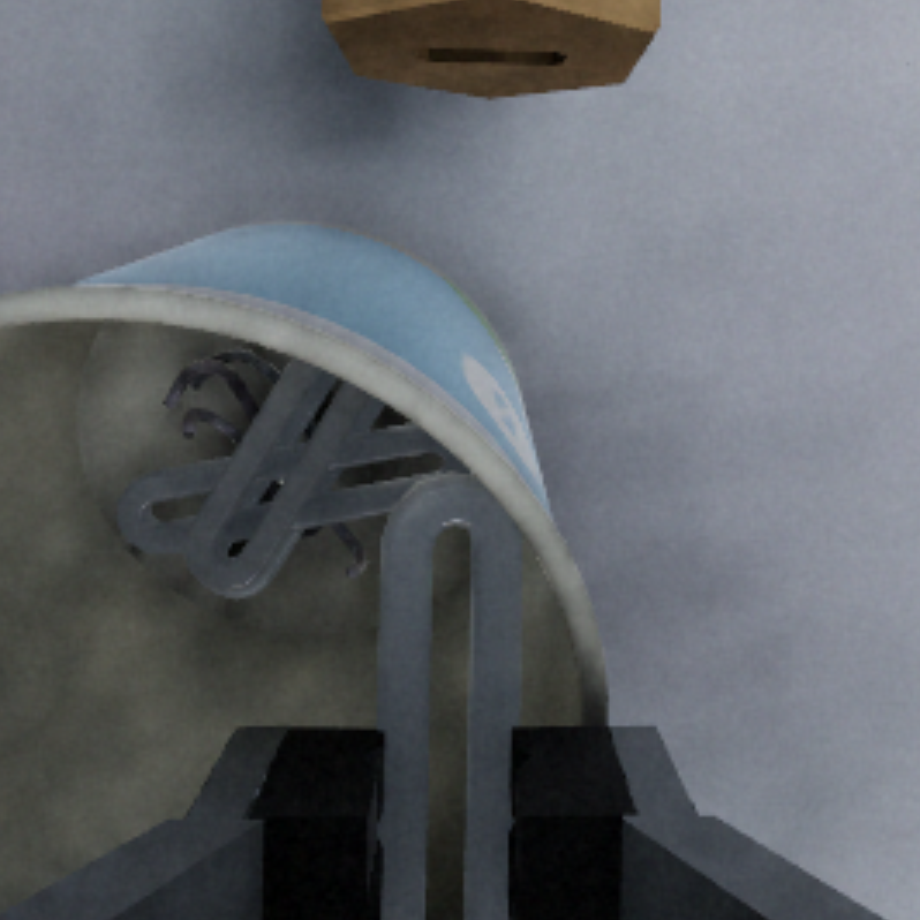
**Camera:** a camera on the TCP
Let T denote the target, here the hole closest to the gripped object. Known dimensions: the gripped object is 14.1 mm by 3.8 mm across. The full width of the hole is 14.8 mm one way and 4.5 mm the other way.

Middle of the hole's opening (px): [490, 56]
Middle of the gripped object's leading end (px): [454, 473]
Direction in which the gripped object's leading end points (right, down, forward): [0.02, -1.00, 0.02]
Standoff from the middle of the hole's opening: 42 mm
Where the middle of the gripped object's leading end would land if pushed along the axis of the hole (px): [464, 57]
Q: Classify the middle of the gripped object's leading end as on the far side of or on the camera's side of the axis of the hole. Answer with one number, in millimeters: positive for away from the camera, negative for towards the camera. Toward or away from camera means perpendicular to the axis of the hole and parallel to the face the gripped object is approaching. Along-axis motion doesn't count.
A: 1
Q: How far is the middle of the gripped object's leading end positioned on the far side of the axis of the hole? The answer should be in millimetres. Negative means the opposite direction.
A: 1
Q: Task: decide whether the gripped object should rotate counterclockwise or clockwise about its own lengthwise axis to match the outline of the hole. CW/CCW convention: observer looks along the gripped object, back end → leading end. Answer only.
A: Counterclockwise
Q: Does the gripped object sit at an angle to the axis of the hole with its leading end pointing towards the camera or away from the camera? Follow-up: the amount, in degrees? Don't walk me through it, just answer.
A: Away, 1 degree
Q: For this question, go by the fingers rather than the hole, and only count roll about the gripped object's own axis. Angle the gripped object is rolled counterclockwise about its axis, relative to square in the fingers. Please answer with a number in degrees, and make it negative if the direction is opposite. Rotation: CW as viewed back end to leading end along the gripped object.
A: -11
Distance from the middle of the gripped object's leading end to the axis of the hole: 3 mm
